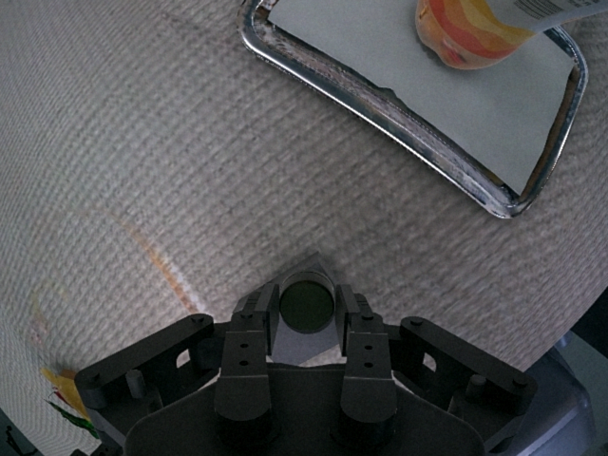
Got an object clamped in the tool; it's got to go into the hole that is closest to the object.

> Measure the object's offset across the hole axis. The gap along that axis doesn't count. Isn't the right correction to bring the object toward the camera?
No

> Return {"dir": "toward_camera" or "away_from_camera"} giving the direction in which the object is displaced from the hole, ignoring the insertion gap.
{"dir": "toward_camera"}

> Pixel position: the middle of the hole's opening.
[307, 311]

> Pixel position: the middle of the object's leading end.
[307, 294]

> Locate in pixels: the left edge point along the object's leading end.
[280, 292]

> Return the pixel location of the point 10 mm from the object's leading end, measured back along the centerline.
[306, 301]

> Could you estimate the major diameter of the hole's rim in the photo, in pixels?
54

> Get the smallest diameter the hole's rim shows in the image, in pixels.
47

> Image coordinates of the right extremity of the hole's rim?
[334, 312]

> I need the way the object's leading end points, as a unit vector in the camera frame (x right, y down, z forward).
[0.02, -0.20, 0.98]

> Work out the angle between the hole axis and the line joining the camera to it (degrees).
27.3

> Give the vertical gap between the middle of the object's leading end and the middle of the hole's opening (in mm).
16

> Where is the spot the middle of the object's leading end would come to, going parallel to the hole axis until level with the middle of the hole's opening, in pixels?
[307, 283]

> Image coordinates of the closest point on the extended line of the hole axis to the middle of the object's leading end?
[306, 322]
